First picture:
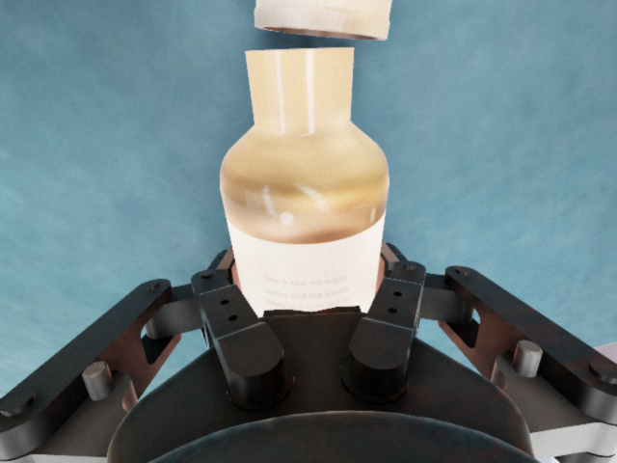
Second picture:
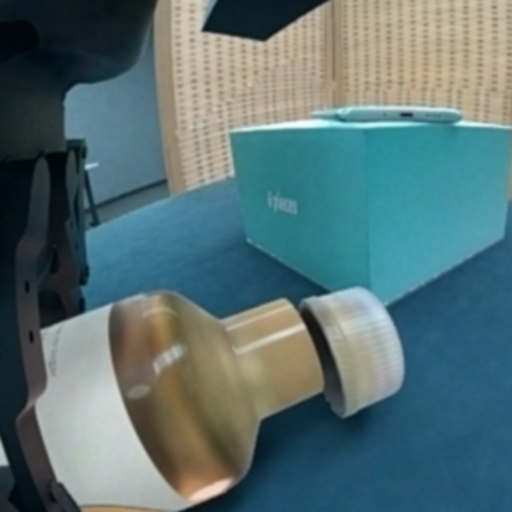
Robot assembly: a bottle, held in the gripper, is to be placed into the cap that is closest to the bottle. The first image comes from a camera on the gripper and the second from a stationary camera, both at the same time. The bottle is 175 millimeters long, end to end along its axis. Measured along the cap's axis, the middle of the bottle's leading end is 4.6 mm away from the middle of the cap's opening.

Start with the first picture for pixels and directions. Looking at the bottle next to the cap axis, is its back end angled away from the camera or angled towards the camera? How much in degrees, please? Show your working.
If it were straight, the bottle would be seen about 90° from end-on
It's seen about 91° from end-on
Its back end leans 91 - 90 = 1° away from the camera, so its leading end points towards the camera
Answer: Away, 1°
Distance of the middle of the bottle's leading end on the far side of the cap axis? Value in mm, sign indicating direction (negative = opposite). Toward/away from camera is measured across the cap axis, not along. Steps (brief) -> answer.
The first picture: leading end at (299, 49), cap at (320, 33)
The second picture: leading end at (299, 346), cap at (319, 359)
Let g be the gap along the axis, d the offset away from the first picture's camera, and s the offset to the right in the first picture
s ≈ -6.3 mm
In the first picture it looks 4.5 mm out along the axis: 1.0 g + 0.04 d = 4.5
In the second picture it looks -6.6 mm across the axis (down is positive): 0.76 d + 0.65 s = -6.6
Solving: g = 4.6 mm, d = -3.3 mm
Answer: -3.3
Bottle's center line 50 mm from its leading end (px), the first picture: (305, 192)
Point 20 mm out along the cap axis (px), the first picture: (315, 102)
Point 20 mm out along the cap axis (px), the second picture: (262, 378)
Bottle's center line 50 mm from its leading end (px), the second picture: (161, 400)
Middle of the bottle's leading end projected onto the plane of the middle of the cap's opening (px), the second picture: (311, 342)
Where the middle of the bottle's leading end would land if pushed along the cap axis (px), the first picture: (300, 31)
